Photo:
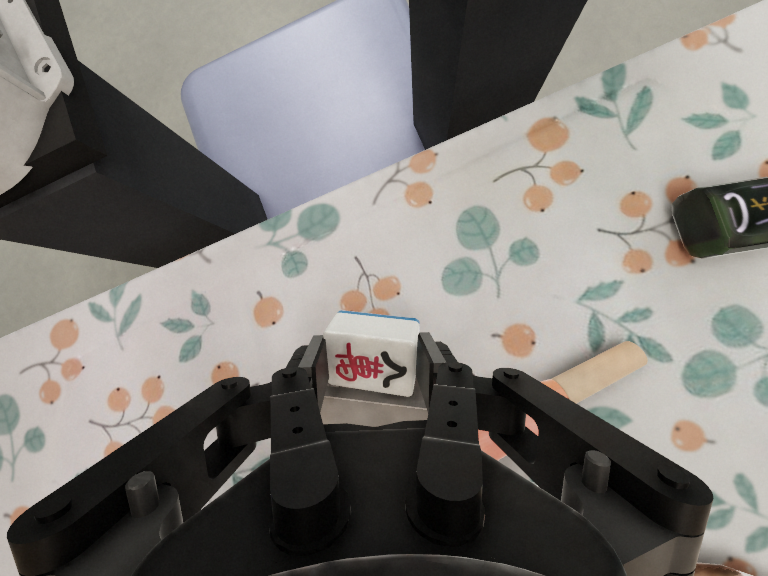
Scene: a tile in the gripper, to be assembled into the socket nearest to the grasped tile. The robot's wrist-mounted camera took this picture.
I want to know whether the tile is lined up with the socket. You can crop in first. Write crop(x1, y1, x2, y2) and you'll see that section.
crop(310, 270, 480, 440)
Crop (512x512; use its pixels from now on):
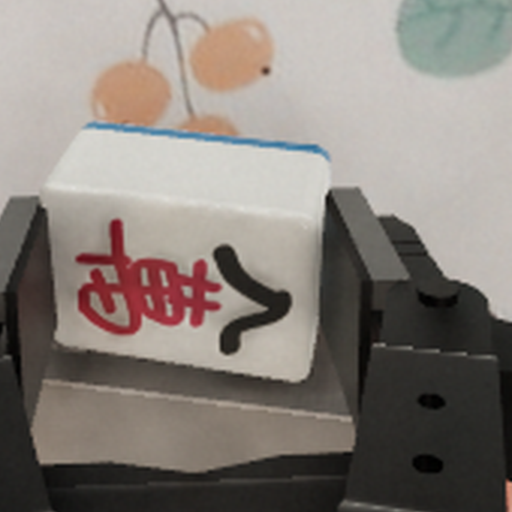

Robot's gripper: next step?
Roll the tile 4 degrees counterclockwise, as seen from its rear end. Move the tile 2.7 mm away from the camera. Then slide it straight in.

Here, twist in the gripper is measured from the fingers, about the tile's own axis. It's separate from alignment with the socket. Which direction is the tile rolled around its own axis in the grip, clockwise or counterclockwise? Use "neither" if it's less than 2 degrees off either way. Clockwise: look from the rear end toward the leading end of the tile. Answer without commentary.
clockwise

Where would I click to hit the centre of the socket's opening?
(190, 318)

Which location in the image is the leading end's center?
(192, 323)

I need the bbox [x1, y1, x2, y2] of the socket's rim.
[48, 265, 320, 380]

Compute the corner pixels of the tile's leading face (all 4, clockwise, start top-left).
(95, 268), (322, 299), (306, 388), (53, 348)

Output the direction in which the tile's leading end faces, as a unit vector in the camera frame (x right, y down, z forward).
[0.00, 0.90, 0.43]

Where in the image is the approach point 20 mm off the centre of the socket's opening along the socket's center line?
(191, 223)

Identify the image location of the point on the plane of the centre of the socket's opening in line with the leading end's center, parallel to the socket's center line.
(192, 329)

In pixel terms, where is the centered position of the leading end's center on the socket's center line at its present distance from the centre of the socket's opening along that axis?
(190, 313)
